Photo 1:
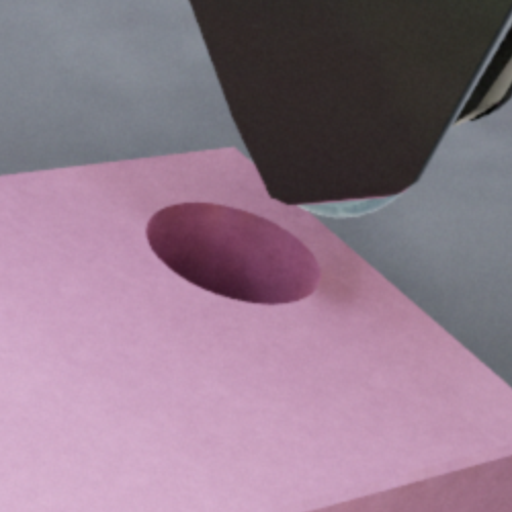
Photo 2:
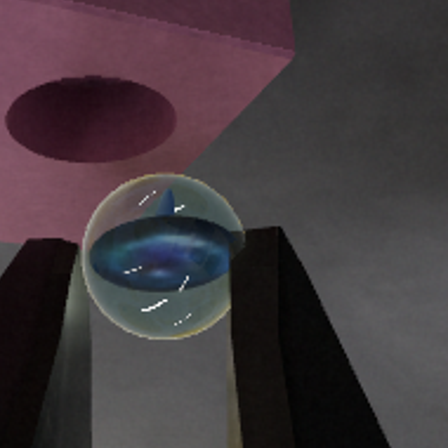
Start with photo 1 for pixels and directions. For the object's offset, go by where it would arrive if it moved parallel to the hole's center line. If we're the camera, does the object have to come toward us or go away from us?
toward us
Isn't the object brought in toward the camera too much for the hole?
No
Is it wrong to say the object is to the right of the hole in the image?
No
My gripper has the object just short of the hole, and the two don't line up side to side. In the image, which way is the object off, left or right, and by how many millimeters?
Right, 6 mm
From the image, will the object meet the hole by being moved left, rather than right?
Yes
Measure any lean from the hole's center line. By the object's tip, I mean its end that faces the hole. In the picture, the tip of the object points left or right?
right
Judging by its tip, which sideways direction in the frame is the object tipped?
Right
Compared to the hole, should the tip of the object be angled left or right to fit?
Left.
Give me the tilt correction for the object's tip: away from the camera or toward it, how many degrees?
Away from the camera, 3°
